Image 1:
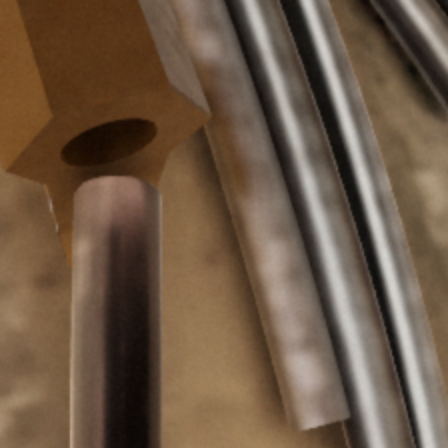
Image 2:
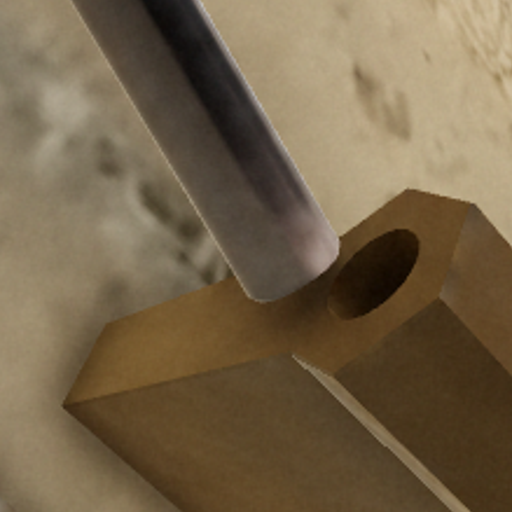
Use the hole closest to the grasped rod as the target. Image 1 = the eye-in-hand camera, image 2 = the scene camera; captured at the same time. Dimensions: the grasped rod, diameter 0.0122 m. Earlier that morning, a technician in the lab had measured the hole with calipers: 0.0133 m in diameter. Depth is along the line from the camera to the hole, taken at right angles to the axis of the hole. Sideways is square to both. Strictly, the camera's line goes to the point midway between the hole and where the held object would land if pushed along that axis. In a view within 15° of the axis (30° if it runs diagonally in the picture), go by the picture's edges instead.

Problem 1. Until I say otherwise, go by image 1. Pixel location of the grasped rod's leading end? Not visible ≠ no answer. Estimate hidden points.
(117, 189)
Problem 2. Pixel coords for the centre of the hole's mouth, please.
(109, 143)
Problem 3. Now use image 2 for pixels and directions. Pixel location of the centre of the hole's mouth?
(373, 273)
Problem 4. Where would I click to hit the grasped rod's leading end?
(298, 275)
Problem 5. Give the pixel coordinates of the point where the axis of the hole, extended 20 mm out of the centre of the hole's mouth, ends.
(264, 157)
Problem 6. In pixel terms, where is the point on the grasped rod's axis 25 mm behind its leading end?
(191, 95)
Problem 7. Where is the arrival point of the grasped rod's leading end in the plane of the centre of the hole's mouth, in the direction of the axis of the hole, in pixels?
(315, 293)
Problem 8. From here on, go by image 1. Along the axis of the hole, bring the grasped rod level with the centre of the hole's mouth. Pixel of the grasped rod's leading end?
(110, 168)
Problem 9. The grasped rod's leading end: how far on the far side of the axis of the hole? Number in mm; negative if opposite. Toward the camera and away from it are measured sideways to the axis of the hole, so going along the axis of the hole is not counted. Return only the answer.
9.1
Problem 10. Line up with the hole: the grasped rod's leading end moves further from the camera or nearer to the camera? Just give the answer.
Nearer
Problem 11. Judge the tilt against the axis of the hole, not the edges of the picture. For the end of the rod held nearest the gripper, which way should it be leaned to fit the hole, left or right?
right
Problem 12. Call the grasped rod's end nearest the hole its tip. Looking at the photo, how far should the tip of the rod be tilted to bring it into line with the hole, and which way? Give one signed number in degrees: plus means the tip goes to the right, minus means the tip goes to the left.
-17°
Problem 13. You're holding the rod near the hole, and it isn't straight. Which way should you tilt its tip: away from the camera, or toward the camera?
toward
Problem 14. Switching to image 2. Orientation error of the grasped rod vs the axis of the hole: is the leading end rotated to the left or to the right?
Left
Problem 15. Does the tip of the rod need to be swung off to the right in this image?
Yes.
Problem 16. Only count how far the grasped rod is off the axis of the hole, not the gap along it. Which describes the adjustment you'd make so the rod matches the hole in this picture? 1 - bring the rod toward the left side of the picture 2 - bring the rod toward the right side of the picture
2
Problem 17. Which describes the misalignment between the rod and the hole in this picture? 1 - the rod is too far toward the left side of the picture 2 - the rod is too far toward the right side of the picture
1
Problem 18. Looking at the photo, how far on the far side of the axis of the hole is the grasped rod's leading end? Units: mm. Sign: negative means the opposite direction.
6.5
